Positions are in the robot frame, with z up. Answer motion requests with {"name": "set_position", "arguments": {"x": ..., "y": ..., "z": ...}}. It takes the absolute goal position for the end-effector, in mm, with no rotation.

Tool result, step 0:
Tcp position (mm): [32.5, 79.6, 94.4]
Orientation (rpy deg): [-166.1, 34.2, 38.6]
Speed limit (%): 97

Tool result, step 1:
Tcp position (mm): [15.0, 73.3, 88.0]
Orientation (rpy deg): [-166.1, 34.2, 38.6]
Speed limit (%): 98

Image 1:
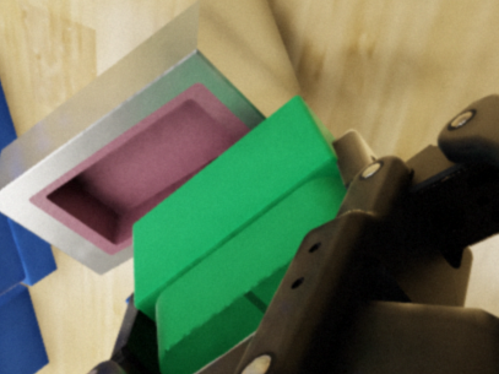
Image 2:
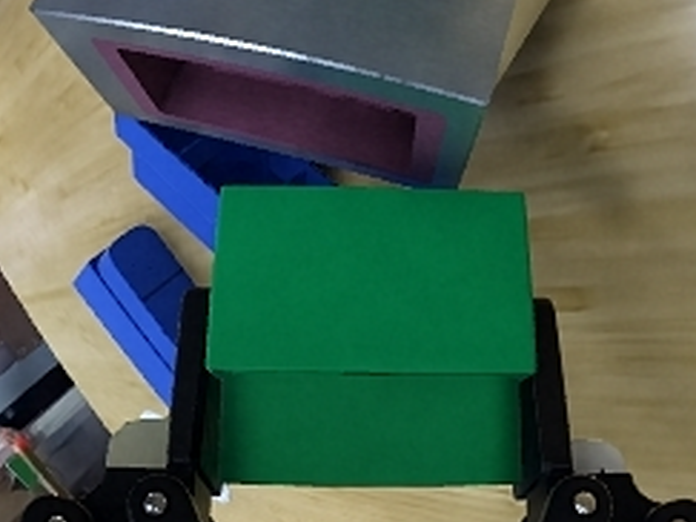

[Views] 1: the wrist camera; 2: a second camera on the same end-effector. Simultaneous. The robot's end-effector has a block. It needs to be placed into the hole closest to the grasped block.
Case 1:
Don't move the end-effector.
{"name": "set_position", "arguments": {"x": 15.0, "y": 73.3, "z": 88.0}}

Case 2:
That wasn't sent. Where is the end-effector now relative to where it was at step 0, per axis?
[-17.5, -6.3, -6.4]
